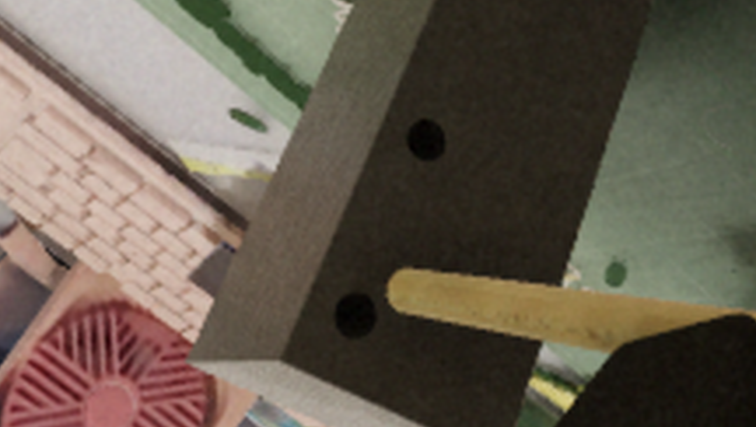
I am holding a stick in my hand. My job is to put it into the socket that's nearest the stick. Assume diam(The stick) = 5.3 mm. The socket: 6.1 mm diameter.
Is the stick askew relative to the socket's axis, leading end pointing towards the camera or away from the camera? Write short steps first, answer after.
If it were straight, the stick would be seen about 27° from end-on
It's seen about 26° from end-on
Its back end leans 27 - 26 = 1° towards the camera, so its leading end points away from the camera
=> away
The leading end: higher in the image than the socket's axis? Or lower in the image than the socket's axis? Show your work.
Leading end at [404, 290], socket at [355, 315]
Gap along the axis ≈ 13.7 mm
Pushed straight in, it lands at [358, 295]
Its miss has a component of 19.3 px up in the image
Scale that way ≈ 7.65 px/mm
Offset = 19.3 / 7.65 = 2.5 mm
=> higher
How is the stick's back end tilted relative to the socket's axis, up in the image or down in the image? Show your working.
Leading end at [404, 290]
30 mm back along its center line: [531, 310]
If it were straight, that would be at [536, 274]
The difference has a component of 35.7 px down in the image
At about 9.94 px/mm, that's 35.7 / 9.94 = 3.6 mm
Its back end leans asin(3.6 / 30) = 7° that way, so its leading end points up in the image
=> down
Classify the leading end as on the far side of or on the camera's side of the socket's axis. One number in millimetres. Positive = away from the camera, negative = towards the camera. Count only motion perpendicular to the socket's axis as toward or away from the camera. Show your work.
Leading end at [404, 290], socket at [355, 315]
Gap along the axis ≈ 13.7 mm
Pushed straight in, it lands at [358, 295]
Its miss has a component of 4.4 px away from the camera
Scale that way ≈ 6.88 px/mm
Offset = 4.4 / 6.88 = 0.6 mm
=> 0.6
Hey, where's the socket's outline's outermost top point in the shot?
[353, 291]
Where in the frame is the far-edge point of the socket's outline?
[376, 313]
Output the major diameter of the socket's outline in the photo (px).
48 px
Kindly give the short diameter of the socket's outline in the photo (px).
42 px
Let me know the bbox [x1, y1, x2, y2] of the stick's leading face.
[385, 268, 424, 311]
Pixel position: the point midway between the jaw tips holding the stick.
[713, 353]
